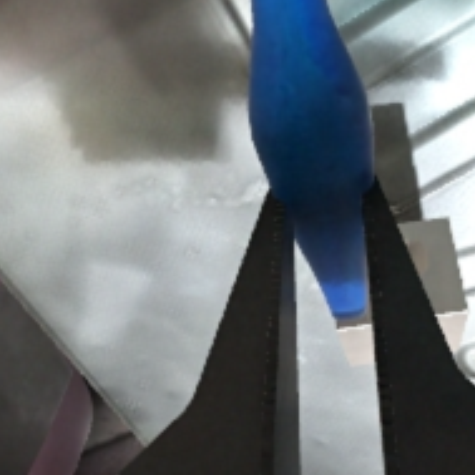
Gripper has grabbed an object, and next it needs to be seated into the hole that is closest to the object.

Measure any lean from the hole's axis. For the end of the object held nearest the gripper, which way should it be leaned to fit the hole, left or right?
left

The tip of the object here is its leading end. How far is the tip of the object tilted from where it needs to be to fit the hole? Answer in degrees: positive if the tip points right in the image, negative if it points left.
-1.7°

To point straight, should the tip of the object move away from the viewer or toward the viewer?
toward

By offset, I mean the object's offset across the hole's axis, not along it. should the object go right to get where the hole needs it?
yes

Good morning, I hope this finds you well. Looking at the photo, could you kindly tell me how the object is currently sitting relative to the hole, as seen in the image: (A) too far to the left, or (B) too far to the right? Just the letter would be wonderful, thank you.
A

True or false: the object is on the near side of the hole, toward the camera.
True
